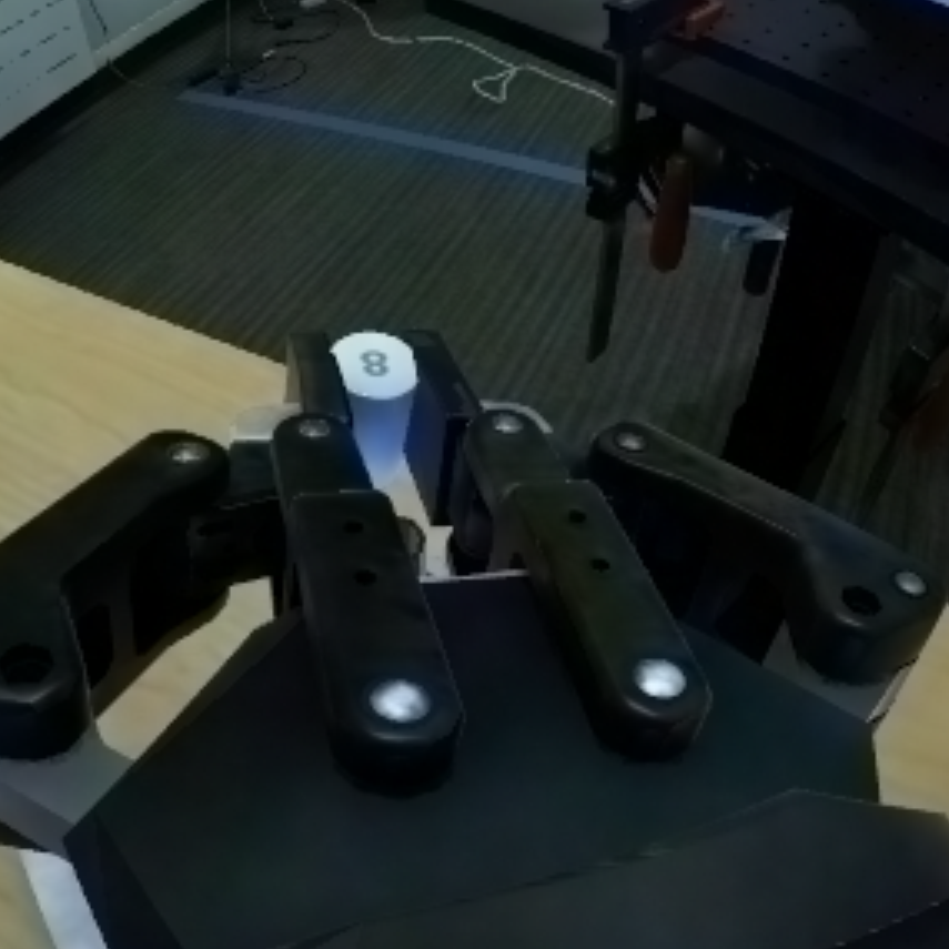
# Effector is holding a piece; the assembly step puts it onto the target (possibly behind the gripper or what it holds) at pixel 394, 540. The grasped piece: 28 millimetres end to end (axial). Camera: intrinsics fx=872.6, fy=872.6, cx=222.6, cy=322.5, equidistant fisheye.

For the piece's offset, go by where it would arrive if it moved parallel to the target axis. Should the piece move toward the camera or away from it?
toward
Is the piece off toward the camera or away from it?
away
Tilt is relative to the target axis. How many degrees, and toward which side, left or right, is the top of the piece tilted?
12 degrees, right
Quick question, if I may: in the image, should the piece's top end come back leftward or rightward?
It should come back 12° leftward.
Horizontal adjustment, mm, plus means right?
6.2 mm
